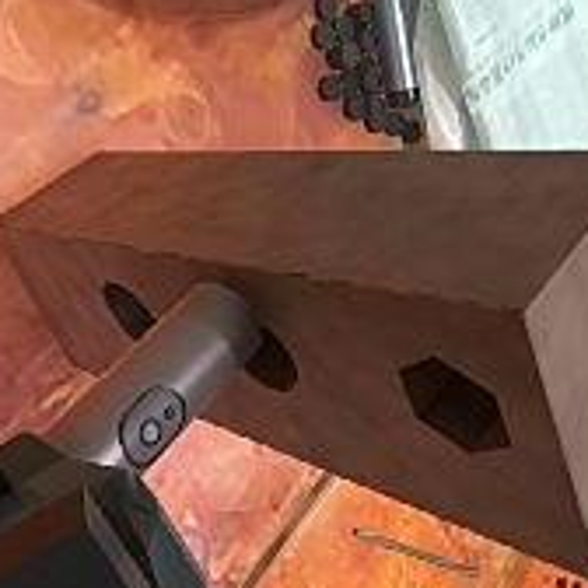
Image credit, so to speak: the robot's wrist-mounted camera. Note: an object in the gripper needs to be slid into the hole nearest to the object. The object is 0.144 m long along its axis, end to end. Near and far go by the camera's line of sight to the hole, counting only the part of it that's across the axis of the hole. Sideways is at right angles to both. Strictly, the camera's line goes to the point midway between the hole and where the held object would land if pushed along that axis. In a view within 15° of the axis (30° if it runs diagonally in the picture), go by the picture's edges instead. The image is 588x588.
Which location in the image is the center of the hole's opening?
(257, 351)
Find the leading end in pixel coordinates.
(226, 317)
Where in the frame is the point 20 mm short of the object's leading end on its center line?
(177, 367)
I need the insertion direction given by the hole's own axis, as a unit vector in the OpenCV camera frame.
[0.66, -0.54, 0.53]
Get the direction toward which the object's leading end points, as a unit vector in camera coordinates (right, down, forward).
[0.58, -0.53, 0.62]
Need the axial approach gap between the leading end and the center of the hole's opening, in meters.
0.0048 m
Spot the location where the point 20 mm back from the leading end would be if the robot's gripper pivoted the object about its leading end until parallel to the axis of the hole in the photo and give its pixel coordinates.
(172, 367)
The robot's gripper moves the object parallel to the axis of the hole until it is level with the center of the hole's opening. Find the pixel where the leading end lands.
(239, 306)
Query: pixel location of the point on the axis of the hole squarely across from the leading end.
(245, 362)
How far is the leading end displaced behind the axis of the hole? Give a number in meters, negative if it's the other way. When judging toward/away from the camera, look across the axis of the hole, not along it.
-0.0099
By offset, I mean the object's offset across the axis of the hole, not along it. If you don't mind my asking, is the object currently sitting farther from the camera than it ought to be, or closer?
closer
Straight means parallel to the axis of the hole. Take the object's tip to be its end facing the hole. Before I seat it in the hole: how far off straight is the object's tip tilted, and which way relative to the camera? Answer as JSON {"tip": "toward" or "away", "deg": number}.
{"tip": "away", "deg": 6}
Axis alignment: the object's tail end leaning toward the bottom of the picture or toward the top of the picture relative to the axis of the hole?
down
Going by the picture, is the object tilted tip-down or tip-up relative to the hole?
tip-up
